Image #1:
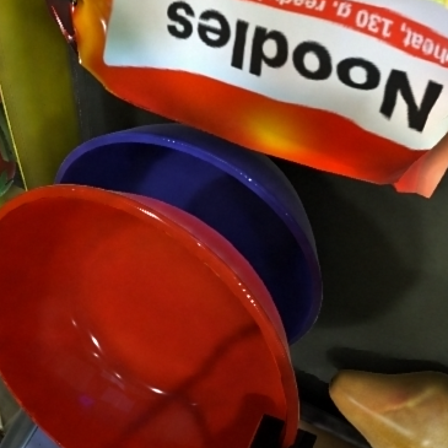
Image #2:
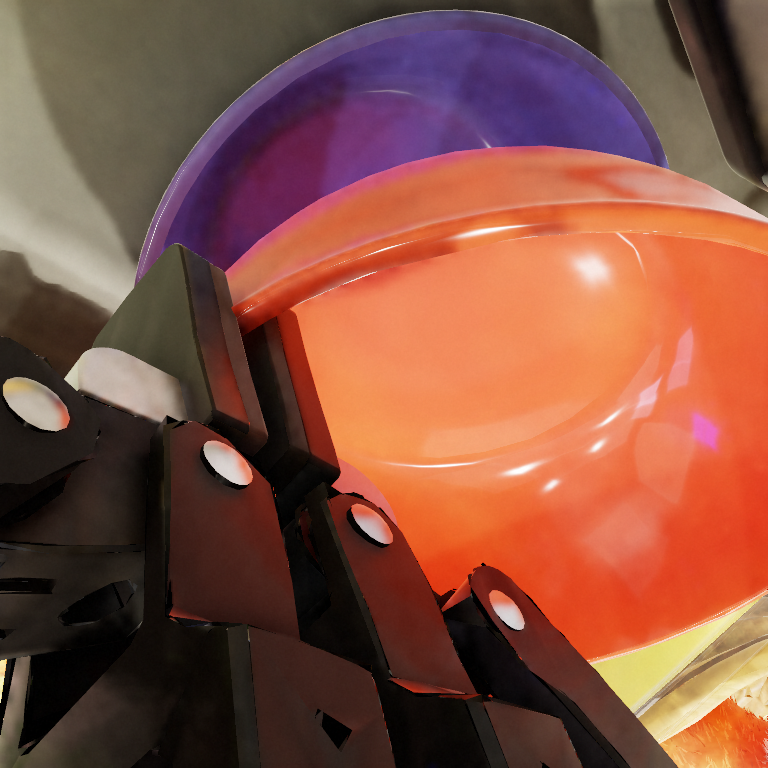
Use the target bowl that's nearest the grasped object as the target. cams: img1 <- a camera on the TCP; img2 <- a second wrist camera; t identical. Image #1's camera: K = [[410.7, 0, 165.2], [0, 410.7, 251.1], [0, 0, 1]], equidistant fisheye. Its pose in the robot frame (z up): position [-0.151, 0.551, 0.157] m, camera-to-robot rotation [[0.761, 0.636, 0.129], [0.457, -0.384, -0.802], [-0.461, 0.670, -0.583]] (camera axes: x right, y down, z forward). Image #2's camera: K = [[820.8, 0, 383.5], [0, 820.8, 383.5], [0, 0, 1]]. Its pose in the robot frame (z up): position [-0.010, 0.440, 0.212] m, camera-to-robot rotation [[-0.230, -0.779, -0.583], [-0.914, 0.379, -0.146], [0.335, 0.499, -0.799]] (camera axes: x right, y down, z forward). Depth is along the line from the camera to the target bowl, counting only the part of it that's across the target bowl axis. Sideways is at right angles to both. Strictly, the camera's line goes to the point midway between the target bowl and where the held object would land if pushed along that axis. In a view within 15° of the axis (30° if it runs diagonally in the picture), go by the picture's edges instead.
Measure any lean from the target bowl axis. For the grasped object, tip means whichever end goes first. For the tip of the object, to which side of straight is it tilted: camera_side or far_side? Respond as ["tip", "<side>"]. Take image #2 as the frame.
["tip", "camera_side"]

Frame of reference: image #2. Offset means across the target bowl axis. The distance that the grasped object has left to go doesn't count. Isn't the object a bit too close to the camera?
Yes

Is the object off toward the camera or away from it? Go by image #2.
toward

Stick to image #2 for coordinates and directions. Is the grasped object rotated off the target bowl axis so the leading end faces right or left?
Right

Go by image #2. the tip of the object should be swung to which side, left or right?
left
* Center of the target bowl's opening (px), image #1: x=172, y=267
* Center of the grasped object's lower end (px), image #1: x=162, y=315
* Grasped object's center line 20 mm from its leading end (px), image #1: x=139, y=339
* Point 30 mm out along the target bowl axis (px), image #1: x=140, y=315
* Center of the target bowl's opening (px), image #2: x=431, y=325
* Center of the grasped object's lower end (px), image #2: x=463, y=343
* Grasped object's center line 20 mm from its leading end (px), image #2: x=479, y=414
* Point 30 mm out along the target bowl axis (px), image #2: x=484, y=386
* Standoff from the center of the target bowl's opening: 23.3 mm
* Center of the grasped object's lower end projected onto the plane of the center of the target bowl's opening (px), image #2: x=423, y=298
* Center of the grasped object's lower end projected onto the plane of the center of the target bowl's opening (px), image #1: x=185, y=278
